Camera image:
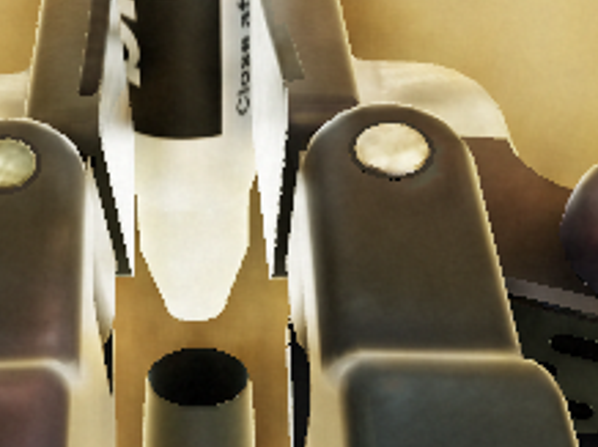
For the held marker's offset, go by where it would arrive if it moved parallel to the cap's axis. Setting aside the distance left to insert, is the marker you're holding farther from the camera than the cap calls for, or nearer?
Farther

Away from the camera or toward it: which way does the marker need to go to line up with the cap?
toward

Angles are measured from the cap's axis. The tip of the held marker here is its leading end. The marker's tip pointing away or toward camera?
away

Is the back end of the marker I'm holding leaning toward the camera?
Yes.
